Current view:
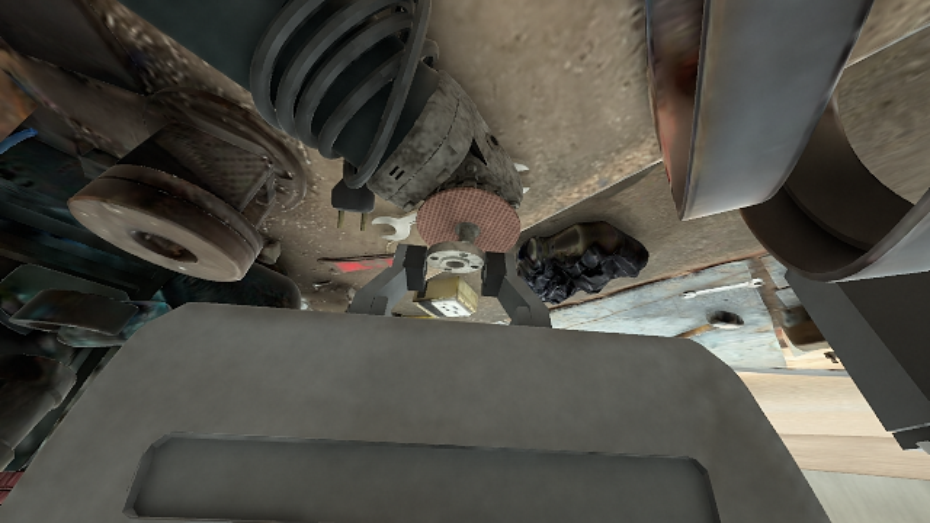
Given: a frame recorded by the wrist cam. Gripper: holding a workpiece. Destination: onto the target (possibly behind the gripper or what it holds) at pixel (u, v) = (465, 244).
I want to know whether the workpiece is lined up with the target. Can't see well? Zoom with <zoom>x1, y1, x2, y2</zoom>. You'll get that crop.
<zoom>390, 160, 540, 310</zoom>
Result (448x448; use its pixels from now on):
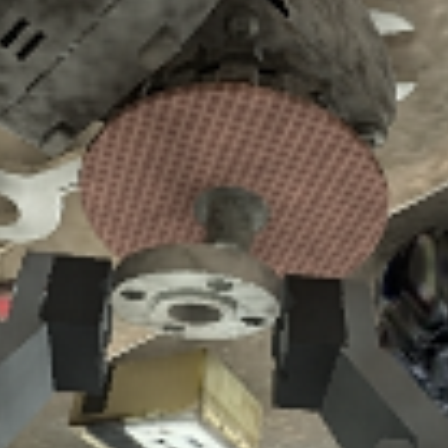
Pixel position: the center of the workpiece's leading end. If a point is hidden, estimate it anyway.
(197, 282)
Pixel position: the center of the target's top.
(226, 254)
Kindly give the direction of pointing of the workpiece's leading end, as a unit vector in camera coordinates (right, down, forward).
[0.06, -0.92, 0.39]
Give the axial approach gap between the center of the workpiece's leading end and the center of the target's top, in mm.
15 mm
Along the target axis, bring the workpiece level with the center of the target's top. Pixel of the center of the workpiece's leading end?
(206, 218)
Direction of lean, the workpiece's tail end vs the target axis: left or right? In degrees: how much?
right, 3°
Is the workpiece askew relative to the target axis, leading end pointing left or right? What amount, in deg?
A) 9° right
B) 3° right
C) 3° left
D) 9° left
C
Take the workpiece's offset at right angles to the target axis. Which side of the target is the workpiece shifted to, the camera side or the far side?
The camera side, 10 mm.
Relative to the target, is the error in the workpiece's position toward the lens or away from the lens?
Toward the lens
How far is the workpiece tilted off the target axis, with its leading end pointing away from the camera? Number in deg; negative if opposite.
-12
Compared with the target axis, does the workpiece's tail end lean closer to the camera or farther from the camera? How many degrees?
farther, 12°
